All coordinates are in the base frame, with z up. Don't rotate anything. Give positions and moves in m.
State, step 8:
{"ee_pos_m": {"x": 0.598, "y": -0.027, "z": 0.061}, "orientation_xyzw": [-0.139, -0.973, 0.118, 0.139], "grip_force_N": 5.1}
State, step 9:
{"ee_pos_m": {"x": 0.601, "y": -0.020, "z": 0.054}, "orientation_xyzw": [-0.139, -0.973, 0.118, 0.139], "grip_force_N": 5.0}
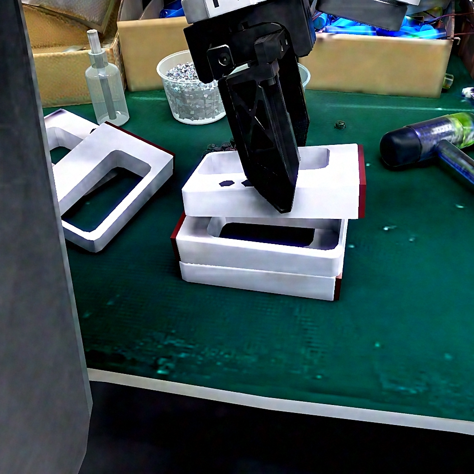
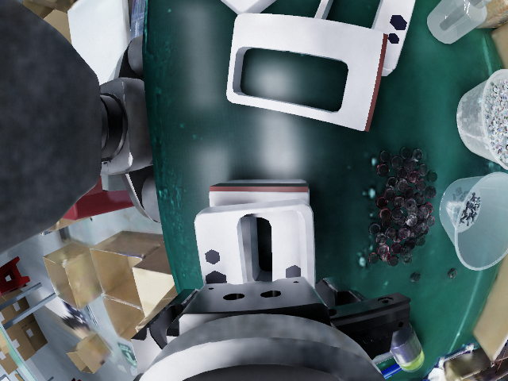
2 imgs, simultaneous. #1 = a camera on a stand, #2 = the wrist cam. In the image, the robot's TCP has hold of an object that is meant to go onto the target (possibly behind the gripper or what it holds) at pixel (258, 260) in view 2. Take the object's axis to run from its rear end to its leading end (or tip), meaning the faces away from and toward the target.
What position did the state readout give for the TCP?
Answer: {"x": 0.601, "y": -0.020, "z": 0.054}
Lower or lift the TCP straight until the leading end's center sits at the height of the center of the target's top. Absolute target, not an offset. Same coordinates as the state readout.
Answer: {"x": 0.601, "y": -0.020, "z": 0.042}
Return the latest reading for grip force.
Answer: 5.0 N
